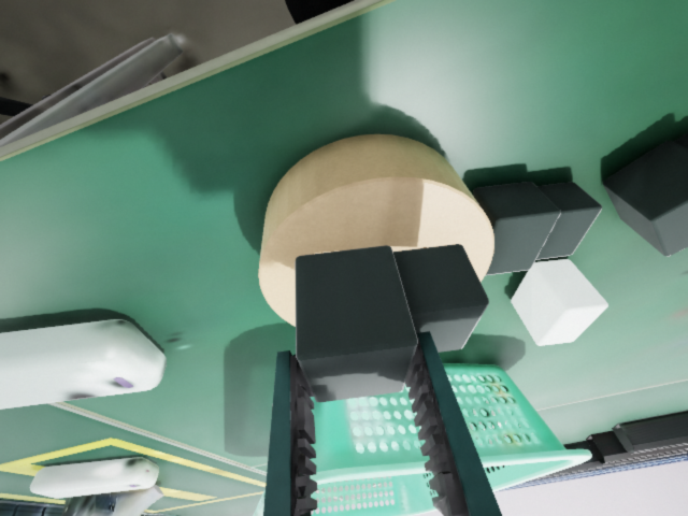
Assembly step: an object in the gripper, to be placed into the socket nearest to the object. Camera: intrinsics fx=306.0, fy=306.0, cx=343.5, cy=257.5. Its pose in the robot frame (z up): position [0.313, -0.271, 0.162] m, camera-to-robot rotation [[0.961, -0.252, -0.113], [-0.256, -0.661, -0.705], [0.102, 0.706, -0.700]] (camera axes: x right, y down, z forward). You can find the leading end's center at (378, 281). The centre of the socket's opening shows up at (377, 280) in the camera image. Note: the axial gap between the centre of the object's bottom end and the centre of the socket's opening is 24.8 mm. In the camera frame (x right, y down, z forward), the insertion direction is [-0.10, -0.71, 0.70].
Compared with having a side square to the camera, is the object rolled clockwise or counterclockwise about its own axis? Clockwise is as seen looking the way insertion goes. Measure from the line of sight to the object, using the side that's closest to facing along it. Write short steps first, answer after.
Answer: Across its leading end, its midline runs from (304, 290) to (452, 272)
Square to the camera, that would run from (306, 296) to (453, 265)
So it's rolled about 9° clockwise
=> Clockwise
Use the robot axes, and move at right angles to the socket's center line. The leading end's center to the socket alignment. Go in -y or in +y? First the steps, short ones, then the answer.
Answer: Move right ≈ -0.4 mm, along [1.00, -0.03, 0.00]
Move away from the camera ≈ 29.5 mm, along [-0.03, -1.00, 0.00]
y: -0.4 × -0.03 + 29.5 × -1.0 = -29.5 mm
=> -y
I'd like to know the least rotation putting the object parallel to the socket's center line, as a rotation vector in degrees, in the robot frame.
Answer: [-5, 1, 0]
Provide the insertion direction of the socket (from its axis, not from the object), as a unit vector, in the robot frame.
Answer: [0.00, 0.00, -1.00]
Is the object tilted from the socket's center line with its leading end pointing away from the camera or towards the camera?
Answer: Towards
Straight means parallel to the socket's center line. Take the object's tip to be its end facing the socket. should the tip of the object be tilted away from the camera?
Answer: yes
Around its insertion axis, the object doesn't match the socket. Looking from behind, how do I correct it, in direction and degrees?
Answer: Clockwise by 2°
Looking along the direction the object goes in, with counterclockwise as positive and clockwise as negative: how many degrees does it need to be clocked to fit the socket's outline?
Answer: -2°
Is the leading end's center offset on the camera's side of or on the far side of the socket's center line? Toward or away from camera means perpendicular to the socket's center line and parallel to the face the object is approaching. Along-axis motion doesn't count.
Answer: Camera's side
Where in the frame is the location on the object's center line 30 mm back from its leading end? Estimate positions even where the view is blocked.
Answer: (394, 350)
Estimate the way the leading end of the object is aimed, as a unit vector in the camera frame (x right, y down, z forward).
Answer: [-0.11, -0.76, 0.64]
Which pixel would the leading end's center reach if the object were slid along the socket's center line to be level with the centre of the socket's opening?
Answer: (369, 241)
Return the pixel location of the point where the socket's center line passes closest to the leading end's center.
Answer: (386, 319)
